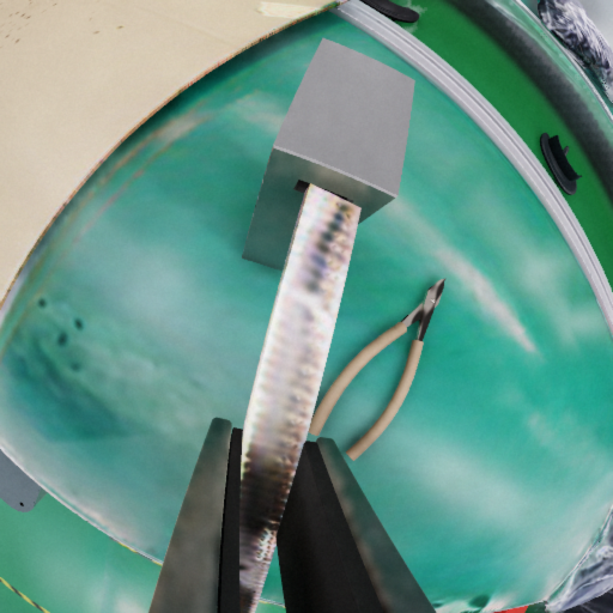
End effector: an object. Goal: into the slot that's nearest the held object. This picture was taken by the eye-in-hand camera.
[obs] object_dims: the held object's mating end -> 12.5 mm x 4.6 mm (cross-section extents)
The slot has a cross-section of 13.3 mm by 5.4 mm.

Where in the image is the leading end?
[333, 196]
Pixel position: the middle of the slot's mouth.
[323, 194]
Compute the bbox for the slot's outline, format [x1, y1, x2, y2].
[293, 179, 354, 209]
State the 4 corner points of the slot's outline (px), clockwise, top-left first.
[298, 179], [354, 201], [345, 209], [293, 189]
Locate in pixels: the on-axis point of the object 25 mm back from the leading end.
[304, 307]
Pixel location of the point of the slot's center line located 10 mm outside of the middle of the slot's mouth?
[312, 233]
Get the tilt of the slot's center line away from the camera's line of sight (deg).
61.9
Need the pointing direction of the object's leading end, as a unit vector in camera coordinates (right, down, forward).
[0.25, -0.97, 0.05]
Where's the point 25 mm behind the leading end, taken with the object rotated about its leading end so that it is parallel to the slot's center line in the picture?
[303, 306]
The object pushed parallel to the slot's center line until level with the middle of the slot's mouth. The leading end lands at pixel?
[335, 190]
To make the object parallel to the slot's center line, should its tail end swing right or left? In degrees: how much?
0.9° left
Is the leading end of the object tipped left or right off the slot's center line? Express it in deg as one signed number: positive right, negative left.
-0.9
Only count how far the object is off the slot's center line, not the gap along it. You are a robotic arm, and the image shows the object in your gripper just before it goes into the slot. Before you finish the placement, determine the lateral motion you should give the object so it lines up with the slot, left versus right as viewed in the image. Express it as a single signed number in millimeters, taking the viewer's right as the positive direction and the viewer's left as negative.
-2 mm
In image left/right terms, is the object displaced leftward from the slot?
No
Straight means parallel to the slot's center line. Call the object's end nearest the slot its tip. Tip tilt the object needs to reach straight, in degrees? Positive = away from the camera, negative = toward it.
+4.5°
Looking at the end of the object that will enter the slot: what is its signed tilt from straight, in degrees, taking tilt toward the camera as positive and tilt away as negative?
4.5°
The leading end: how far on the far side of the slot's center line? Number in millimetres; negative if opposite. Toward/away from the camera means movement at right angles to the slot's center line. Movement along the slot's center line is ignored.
-3
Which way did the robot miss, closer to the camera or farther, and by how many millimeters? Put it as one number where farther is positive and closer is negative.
-3 mm
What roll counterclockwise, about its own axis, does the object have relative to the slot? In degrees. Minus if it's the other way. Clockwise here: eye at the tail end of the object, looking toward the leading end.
0.5
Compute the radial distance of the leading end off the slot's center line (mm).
4
